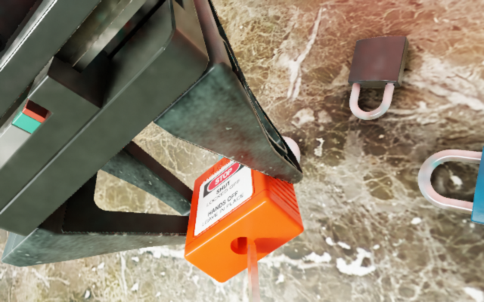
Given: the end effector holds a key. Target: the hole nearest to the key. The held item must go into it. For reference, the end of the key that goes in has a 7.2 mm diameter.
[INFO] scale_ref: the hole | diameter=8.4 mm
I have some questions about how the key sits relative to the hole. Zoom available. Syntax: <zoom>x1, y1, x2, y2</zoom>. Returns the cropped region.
<zoom>160, 182, 280, 302</zoom>
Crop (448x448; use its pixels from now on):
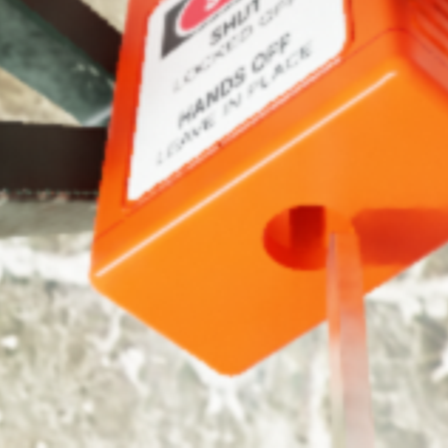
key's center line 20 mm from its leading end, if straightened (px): (354, 436)
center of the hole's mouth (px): (308, 238)
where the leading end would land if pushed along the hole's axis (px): (340, 233)
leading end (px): (341, 242)
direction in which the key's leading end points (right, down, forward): [-0.02, -0.46, 0.89]
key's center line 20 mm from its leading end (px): (351, 424)
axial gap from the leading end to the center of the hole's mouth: 1.1 mm
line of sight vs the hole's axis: 46.2°
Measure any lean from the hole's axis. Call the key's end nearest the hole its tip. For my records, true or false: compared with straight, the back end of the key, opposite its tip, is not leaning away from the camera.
True
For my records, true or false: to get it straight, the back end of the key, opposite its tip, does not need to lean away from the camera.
False
